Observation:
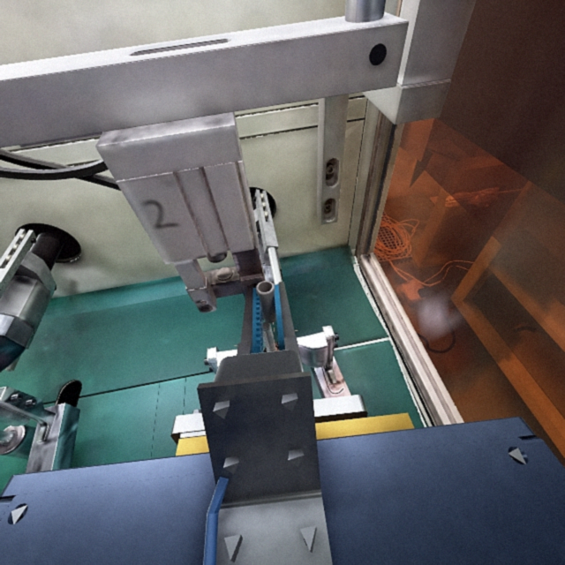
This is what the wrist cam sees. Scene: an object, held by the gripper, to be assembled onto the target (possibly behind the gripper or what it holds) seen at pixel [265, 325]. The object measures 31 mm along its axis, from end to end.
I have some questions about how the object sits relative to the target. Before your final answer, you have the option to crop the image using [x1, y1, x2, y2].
[210, 270, 310, 370]
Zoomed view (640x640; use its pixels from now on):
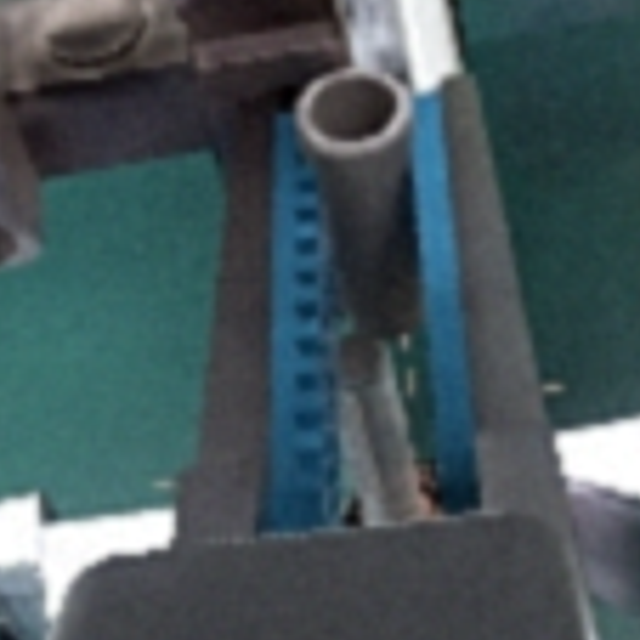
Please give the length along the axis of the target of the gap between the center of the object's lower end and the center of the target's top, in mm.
6.9 mm
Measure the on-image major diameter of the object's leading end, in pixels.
90 px
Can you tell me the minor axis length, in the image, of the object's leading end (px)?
72 px
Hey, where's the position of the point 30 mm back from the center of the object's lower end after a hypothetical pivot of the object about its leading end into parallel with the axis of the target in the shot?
(349, 130)
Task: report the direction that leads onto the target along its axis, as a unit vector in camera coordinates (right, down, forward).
[0.08, 0.63, 0.78]
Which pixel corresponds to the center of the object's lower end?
(387, 304)
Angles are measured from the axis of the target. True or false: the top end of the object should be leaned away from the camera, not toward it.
False
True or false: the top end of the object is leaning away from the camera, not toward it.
True
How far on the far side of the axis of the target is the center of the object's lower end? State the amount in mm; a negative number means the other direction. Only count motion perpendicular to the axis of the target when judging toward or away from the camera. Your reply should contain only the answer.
1.0
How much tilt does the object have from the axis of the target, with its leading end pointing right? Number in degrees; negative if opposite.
-1.5
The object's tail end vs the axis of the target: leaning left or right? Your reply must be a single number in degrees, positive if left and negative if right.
-1.5
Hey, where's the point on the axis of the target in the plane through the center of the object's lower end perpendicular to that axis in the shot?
(345, 322)
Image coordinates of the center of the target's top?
(354, 356)
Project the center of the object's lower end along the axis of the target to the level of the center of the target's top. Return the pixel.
(394, 337)
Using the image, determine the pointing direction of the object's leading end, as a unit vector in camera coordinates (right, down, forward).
[0.07, 0.68, 0.73]
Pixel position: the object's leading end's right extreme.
(431, 293)
